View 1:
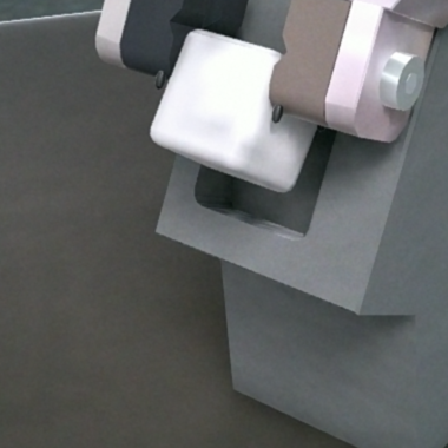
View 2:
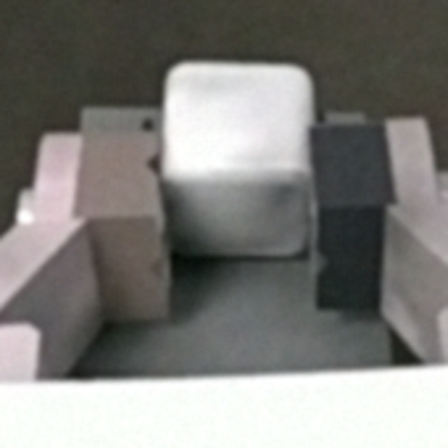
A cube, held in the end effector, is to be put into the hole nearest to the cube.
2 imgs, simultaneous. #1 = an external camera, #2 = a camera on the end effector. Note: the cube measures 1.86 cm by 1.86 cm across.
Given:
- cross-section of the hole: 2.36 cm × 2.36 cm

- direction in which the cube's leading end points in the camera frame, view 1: [0.55, 0.21, 0.81]
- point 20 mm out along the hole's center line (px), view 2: [253, 85]
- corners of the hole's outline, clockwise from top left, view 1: [228, 64], [346, 99], [304, 244], [190, 202]
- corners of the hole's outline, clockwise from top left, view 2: [164, 140], [328, 143], [338, 261], [159, 258]
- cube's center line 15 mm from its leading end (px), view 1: [220, 101]
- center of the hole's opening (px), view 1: [265, 152]
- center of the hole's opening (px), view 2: [248, 198]
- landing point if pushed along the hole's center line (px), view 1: [282, 129]
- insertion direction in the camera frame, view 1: [0.61, 0.05, 0.79]

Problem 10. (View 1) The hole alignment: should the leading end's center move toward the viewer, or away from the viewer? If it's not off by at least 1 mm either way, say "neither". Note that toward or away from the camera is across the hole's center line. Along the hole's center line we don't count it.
away

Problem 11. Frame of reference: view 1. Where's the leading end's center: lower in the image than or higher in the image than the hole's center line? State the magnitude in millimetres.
higher, 4.1 mm
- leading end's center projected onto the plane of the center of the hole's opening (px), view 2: [234, 220]

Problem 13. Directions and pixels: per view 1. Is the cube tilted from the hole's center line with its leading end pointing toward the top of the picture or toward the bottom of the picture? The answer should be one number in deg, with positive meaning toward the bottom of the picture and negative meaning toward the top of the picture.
10

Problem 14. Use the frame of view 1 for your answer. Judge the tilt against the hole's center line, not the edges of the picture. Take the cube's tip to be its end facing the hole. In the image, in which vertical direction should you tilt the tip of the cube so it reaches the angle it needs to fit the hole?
Up
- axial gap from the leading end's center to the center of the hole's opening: 3.2 mm
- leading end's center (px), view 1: [271, 127]
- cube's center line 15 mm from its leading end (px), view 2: [238, 132]
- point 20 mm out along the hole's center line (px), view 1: [190, 140]
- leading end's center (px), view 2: [234, 203]

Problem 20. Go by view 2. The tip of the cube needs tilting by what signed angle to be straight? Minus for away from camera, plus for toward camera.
+10°

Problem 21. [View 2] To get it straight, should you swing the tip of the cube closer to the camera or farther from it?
closer
